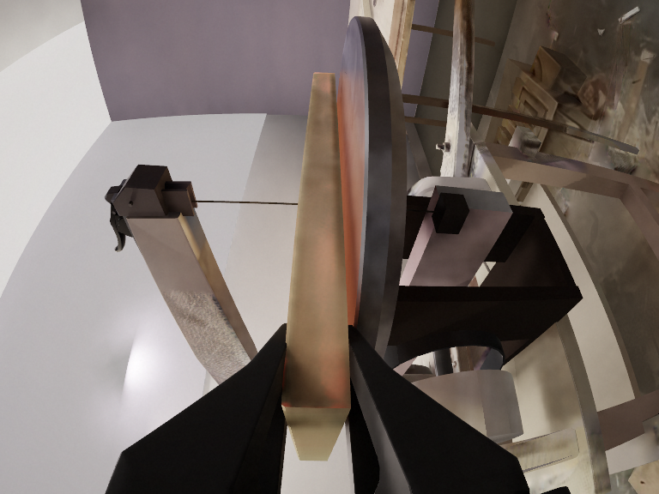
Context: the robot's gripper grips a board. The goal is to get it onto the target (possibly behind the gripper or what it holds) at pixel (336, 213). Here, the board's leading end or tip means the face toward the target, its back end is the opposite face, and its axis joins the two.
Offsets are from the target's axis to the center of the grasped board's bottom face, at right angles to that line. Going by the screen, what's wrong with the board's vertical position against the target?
It's low
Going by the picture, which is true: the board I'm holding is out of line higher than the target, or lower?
lower
